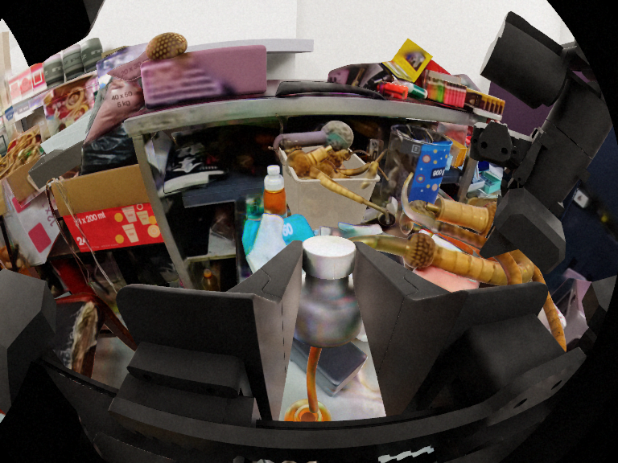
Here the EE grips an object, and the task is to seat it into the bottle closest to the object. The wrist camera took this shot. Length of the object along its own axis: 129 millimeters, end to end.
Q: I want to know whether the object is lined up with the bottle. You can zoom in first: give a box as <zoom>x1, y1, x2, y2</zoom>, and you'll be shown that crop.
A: <zoom>260, 363, 360, 463</zoom>
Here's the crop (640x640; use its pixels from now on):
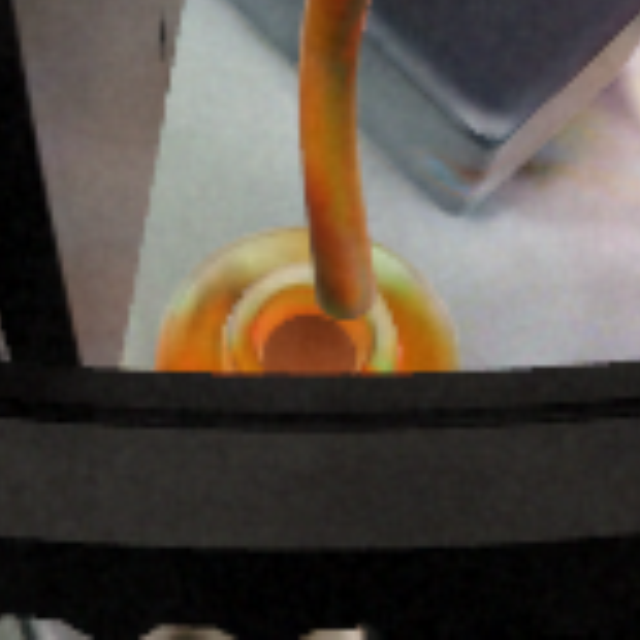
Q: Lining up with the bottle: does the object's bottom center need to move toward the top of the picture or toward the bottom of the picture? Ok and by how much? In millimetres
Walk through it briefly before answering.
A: Bottom at (345, 299), bottle at (312, 335)
Gap along the axis ≈ 24.0 mm
Pushed straight in, it lands at (336, 337)
Its miss has a component of 2.3 px toward the bottom of the picture
Scale that way ≈ 7.36 px/mm
Offset = 2.3 / 7.36 = 0.3 mm
Final answer: Up, 0.3 mm
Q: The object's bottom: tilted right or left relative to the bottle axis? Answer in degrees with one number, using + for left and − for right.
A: 0
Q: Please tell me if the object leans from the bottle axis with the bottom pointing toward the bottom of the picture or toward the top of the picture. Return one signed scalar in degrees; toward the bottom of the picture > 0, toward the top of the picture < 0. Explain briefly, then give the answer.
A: Bottom at (345, 299)
50 mm back along its center line: (367, 35)
If it were straight, that would be at (371, 179)
The difference has a component of 152.5 px toward the top of the picture
At about 10.28 px/mm, that's 152.5 / 10.28 = 14.8 mm
Its tail end leans asin(14.8 / 50) = 17° that way, so its bottom points toward the bottom of the picture
Final answer: 17
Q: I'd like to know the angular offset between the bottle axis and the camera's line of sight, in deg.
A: 11°
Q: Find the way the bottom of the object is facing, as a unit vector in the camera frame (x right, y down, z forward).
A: [-0.03, 0.94, 0.35]
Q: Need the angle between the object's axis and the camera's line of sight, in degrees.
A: 30°
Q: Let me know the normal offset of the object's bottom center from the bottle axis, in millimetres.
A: 2.9 mm
